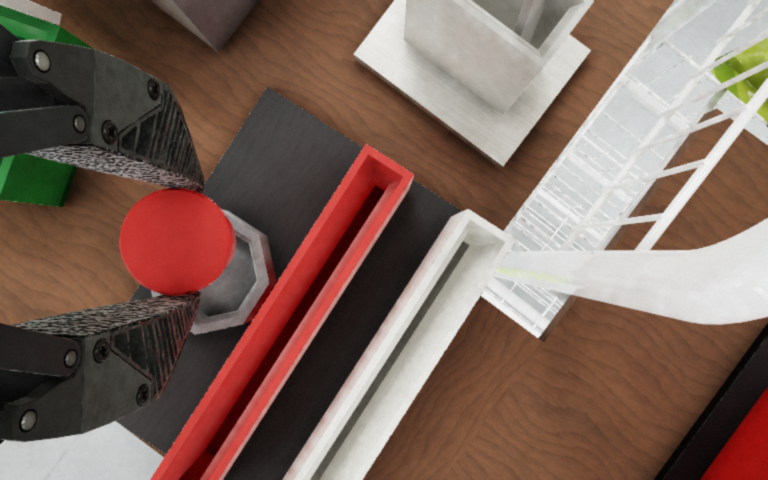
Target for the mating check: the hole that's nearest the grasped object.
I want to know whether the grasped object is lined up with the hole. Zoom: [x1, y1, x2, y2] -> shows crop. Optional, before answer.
[110, 100, 350, 340]
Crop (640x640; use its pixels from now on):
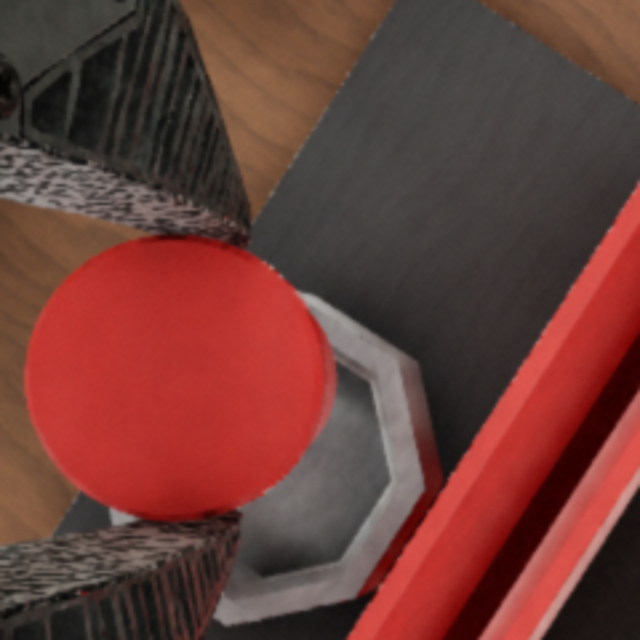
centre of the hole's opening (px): [258, 457]
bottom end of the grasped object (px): [236, 378]
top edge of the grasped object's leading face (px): [230, 280]
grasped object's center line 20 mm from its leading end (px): [201, 378]
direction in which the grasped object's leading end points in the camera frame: [-0.10, 0.01, 0.99]
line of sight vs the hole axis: 19.8 degrees
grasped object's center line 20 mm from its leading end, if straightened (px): [186, 377]
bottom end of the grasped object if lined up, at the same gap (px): [235, 460]
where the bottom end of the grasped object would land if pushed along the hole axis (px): [260, 379]
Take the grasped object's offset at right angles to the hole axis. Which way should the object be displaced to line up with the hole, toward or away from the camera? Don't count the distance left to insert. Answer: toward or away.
away
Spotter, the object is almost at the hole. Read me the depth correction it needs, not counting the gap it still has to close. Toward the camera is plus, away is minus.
-1.0 mm
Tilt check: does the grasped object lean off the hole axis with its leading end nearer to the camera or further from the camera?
further
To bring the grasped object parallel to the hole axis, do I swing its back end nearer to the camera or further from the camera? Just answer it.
further
